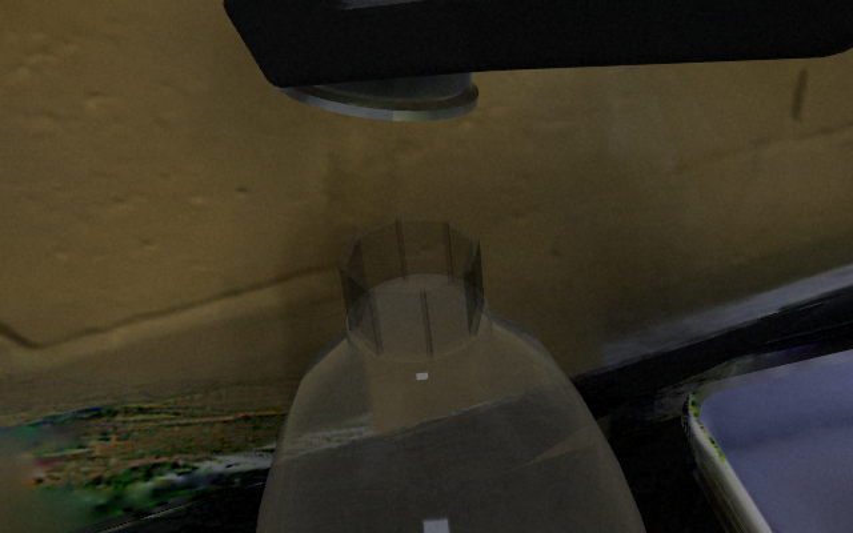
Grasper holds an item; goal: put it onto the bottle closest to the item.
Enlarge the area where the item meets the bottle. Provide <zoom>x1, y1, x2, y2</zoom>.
<zoom>230, 0, 660, 430</zoom>
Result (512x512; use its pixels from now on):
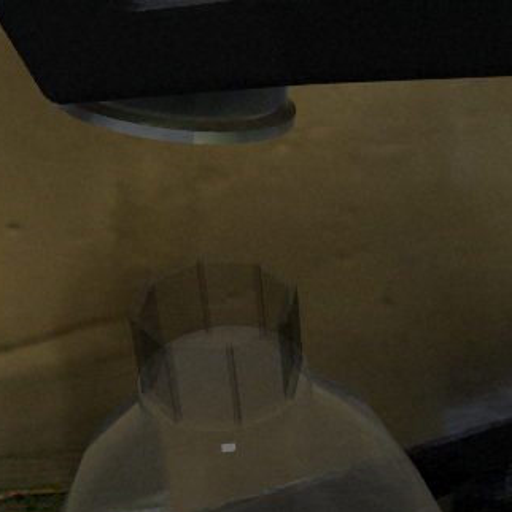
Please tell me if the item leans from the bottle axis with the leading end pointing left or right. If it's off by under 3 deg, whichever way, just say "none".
left
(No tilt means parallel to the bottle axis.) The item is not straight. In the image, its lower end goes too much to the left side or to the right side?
left
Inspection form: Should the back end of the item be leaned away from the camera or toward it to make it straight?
The back end should be leaned 8° toward the camera.
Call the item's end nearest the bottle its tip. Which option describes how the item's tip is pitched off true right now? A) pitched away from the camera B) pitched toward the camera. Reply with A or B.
B
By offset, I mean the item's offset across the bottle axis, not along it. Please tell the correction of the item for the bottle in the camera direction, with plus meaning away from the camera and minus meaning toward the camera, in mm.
+3 mm
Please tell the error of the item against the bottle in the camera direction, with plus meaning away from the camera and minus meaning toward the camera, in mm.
-3 mm
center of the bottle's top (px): (213,300)
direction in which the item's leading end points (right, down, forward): [-0.13, 0.89, 0.43]
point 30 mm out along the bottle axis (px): (189,118)
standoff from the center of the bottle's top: 34 mm
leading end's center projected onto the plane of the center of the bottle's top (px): (200,312)
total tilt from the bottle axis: 16 deg
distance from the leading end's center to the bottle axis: 3 mm
